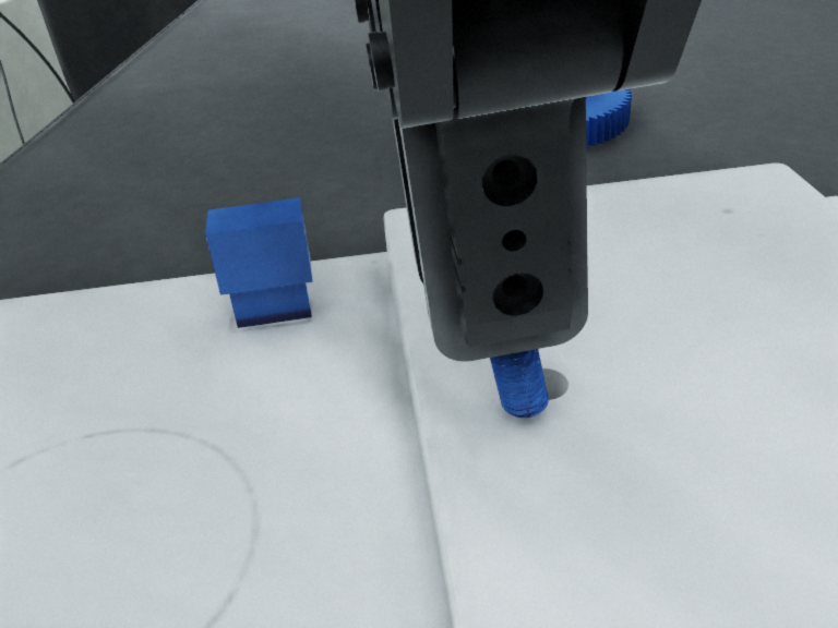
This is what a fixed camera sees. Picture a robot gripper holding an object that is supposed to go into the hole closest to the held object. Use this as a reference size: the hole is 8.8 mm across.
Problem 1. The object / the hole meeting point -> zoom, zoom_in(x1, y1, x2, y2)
zoom_in(440, 350, 590, 500)
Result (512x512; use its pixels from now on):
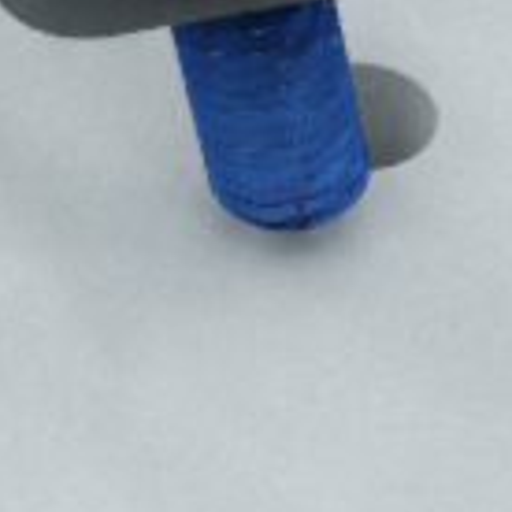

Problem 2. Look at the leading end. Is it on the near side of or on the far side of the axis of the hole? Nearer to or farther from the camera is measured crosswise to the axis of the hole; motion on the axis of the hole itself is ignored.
Near side

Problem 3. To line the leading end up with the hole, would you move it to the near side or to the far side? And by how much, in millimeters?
Far side, 7 mm

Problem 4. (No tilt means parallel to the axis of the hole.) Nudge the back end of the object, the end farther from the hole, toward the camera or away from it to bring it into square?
Away from it

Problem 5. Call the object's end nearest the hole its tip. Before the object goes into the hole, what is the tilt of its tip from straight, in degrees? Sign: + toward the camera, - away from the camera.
-6°

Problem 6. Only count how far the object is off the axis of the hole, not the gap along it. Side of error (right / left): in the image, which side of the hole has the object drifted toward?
Left

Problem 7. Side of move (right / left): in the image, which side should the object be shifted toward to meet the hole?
Right

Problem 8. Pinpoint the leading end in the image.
(290, 176)

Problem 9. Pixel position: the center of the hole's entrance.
(351, 113)

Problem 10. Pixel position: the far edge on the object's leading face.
(290, 118)

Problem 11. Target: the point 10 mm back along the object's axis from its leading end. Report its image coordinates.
(255, 35)

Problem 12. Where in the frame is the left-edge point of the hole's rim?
(266, 111)

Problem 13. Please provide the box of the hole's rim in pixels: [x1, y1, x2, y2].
[267, 61, 436, 168]

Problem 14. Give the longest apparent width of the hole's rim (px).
169 px

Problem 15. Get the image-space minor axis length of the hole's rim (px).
107 px

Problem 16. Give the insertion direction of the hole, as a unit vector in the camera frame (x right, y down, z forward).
[0.07, 0.82, 0.57]

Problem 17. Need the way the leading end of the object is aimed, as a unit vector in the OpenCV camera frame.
[0.25, 0.75, 0.61]

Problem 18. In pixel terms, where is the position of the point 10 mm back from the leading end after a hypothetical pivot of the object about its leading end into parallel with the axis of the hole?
(290, 20)

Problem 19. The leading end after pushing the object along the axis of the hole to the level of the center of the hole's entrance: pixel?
(290, 201)

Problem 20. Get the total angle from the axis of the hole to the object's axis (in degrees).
11°
